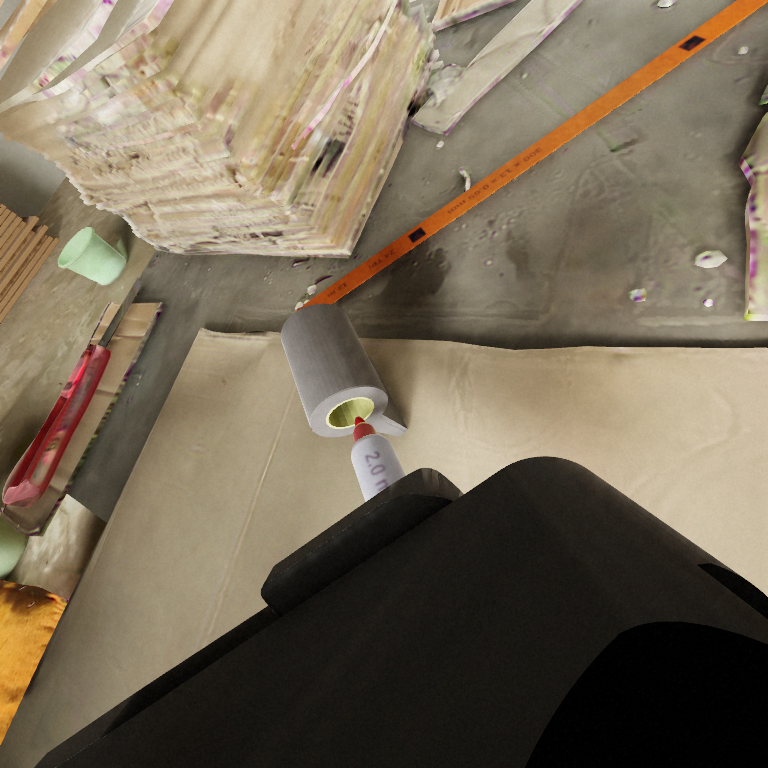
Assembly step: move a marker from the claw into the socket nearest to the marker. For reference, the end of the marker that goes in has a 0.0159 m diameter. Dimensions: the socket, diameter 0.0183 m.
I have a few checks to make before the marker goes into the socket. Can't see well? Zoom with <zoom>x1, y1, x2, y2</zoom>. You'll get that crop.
<zoom>310, 400, 450, 540</zoom>
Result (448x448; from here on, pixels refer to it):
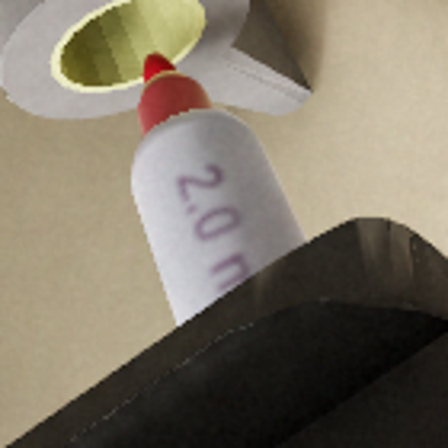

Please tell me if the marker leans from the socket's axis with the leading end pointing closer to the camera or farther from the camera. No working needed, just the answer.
farther

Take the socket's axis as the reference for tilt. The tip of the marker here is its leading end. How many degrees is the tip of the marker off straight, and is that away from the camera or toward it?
15°, away from the camera

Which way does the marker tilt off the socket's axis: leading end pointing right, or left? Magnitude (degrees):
1° right

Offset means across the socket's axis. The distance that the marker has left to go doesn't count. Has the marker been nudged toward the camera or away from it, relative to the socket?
Away from it

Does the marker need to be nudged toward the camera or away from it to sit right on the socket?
Toward it
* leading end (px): (152, 57)
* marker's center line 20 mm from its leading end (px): (198, 169)
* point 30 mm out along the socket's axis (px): (218, 255)
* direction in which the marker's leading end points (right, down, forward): [-0.32, -0.59, 0.74]
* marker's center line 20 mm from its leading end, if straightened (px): (209, 190)
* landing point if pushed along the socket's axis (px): (151, 55)
